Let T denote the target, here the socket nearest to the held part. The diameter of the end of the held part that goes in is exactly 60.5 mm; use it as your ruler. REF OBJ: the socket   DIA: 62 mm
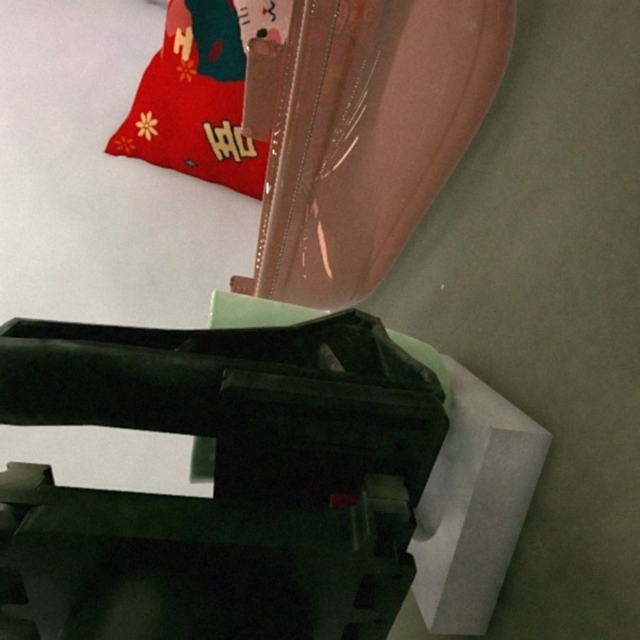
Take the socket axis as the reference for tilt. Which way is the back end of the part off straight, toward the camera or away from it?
Toward the camera, by 4.1°.
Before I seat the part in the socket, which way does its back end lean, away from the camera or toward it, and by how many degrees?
Toward the camera, by 4.1 degrees.
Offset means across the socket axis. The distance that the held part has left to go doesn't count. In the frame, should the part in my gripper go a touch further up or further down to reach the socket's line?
down
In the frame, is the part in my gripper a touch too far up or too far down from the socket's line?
up
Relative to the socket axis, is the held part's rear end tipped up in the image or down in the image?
Down
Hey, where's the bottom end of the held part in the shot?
[420, 401]
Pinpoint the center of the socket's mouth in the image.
[417, 468]
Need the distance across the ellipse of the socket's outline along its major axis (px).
139
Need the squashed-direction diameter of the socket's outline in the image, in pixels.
56
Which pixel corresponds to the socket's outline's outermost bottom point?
[413, 539]
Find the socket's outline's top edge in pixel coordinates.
[421, 402]
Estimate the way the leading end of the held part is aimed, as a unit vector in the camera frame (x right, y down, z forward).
[0.96, 0.13, 0.25]
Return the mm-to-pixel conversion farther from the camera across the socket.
0.9
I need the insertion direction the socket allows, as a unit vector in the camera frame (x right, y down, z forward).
[0.97, 0.16, 0.17]
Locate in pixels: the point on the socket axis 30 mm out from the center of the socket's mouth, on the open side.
[357, 462]
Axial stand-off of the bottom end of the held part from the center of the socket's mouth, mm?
3.0 mm
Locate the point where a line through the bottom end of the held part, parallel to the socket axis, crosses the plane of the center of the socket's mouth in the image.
[426, 402]
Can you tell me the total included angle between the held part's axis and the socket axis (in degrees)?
4.9
